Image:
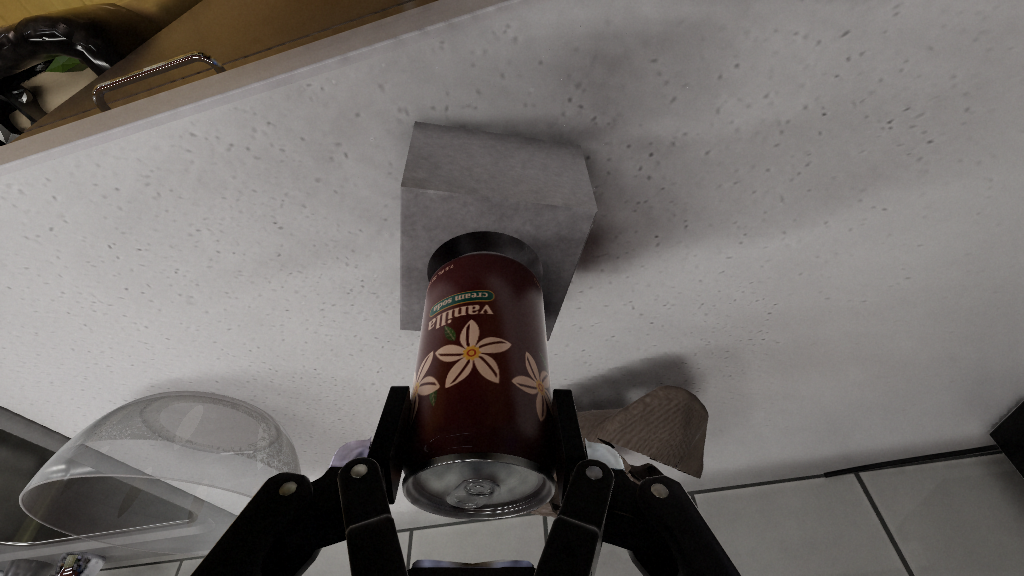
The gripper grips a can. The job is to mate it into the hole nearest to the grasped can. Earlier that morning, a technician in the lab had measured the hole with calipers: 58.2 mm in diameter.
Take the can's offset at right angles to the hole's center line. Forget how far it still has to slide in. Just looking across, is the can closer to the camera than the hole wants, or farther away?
farther away
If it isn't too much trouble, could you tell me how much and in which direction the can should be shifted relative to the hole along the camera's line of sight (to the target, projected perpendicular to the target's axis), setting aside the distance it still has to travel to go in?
4 mm toward the camera
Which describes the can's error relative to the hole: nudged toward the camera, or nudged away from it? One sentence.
It's nudged away from the camera.
